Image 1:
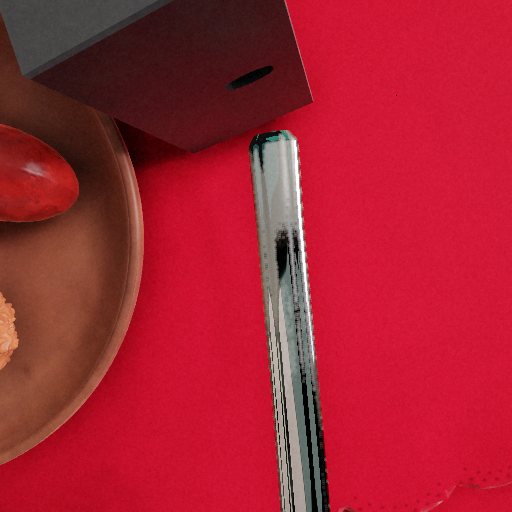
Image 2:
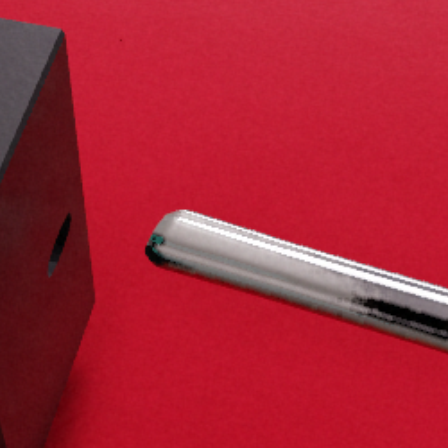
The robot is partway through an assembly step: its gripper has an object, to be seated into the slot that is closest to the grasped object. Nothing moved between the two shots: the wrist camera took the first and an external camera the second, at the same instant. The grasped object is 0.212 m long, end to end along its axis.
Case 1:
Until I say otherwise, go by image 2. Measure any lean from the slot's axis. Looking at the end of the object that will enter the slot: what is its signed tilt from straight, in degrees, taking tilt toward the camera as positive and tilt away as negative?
-15°
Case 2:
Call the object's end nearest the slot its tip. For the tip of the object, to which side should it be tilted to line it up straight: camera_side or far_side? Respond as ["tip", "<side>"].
["tip", "camera_side"]
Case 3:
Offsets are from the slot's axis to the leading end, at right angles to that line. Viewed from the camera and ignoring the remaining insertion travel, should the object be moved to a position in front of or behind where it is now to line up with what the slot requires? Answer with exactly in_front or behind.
behind
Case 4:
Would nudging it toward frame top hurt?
Yes
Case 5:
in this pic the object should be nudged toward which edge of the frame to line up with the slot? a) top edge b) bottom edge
b
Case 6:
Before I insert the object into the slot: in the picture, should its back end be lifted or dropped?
Lifted
